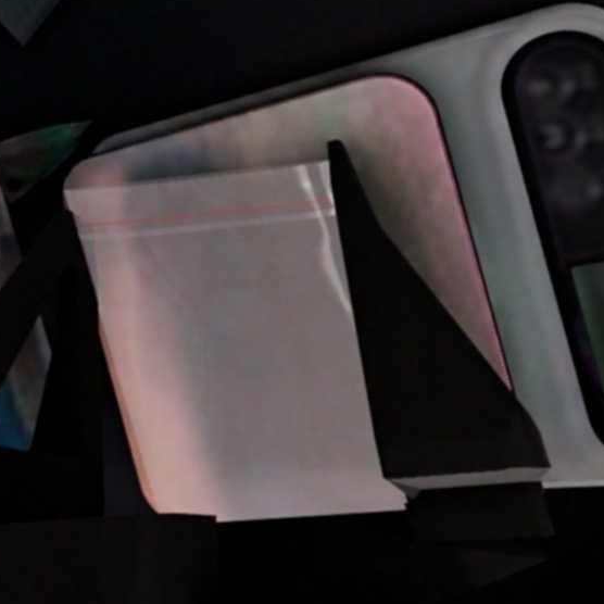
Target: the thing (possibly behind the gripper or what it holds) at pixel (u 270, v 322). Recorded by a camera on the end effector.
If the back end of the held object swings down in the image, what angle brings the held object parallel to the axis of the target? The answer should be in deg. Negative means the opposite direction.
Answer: -1
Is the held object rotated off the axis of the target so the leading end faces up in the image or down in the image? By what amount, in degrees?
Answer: up, 1 degree
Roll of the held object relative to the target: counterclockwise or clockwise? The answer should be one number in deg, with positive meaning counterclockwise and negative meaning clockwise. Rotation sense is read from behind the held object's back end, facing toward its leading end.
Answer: -1
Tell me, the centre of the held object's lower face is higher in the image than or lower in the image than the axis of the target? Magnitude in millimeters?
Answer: lower, 4.1 mm
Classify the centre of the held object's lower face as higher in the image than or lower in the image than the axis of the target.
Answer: lower
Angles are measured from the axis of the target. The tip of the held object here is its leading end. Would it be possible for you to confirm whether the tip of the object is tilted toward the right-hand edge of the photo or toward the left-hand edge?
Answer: It is tilted toward the left-hand edge.
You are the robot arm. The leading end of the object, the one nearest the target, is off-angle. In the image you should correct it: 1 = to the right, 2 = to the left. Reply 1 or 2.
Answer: 1
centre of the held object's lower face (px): (243, 359)
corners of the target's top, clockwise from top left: (50, 165), (424, 59), (550, 522), (149, 529)
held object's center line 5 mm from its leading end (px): (239, 368)
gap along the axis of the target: 15.6 mm
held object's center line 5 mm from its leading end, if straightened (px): (238, 368)
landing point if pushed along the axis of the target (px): (259, 334)
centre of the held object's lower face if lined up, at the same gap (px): (255, 346)
